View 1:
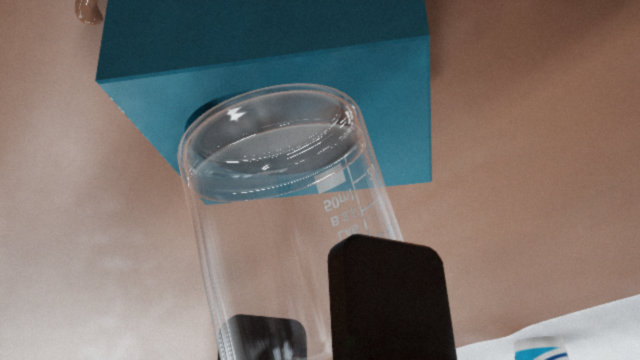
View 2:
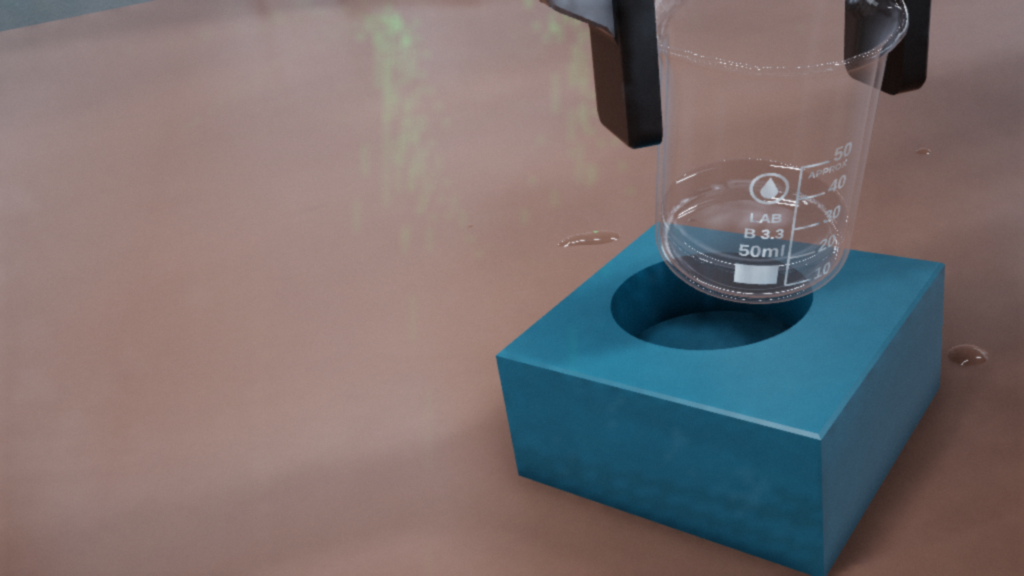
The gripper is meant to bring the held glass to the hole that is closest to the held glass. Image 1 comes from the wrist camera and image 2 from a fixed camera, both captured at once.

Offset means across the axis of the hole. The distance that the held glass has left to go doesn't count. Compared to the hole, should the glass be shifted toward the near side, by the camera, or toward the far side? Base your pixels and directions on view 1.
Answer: Toward the far side, 15 mm.

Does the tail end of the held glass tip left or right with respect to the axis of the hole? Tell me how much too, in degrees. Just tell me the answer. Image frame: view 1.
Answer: right, 14°

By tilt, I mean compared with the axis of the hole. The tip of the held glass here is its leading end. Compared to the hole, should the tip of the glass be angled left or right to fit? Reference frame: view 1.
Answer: Right.

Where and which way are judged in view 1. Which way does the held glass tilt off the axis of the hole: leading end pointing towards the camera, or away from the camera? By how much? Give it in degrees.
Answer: towards, 5°

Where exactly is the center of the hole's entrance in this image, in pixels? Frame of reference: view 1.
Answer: (271,137)

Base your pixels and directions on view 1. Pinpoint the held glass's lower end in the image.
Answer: (267,124)

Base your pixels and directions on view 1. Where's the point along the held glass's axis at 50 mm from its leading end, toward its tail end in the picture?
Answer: (324,336)

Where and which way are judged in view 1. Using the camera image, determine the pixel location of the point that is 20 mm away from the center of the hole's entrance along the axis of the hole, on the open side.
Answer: (271,208)

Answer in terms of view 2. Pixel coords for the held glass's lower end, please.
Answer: (749,249)

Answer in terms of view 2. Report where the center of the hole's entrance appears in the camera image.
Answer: (709,297)

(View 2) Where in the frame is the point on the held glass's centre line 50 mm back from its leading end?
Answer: (770,55)

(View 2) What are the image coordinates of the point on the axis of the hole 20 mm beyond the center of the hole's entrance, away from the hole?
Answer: (703,216)

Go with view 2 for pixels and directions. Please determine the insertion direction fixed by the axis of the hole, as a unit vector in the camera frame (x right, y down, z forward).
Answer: [0.15, 0.88, 0.46]

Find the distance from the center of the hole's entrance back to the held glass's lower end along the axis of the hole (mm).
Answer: 5 mm

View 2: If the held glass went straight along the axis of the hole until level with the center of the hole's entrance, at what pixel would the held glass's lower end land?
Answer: (750,269)

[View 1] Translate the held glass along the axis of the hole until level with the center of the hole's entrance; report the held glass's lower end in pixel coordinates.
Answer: (267,105)

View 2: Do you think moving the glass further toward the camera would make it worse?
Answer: No
